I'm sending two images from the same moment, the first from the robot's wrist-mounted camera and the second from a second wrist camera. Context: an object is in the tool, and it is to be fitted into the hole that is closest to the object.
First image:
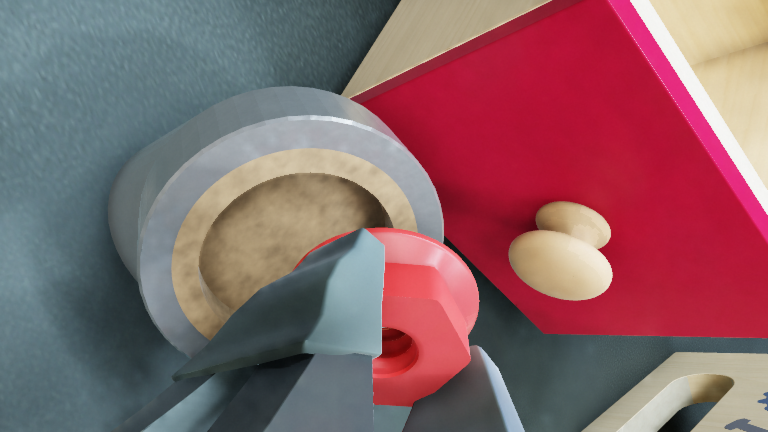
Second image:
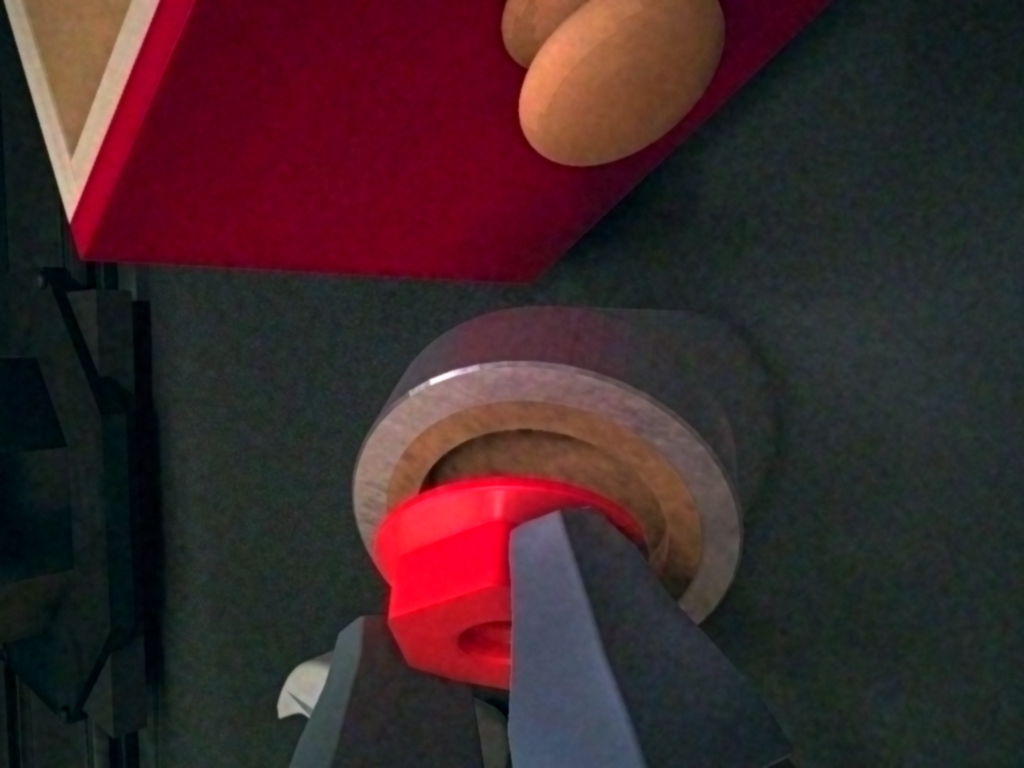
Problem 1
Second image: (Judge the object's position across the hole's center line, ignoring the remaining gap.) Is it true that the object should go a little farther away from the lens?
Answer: Yes
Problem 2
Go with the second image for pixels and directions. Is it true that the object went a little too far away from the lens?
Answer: No
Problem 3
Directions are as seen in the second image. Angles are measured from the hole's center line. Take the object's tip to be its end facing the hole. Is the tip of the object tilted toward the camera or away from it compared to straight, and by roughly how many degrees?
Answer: Toward the camera, 15°
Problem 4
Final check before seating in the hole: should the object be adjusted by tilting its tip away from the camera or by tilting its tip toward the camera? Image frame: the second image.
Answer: It should be adjusted by tilting its tip 15° away from the camera.
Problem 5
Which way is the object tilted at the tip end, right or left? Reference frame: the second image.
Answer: Left
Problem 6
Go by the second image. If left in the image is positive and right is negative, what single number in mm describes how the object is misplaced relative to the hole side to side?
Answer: +3.2 mm
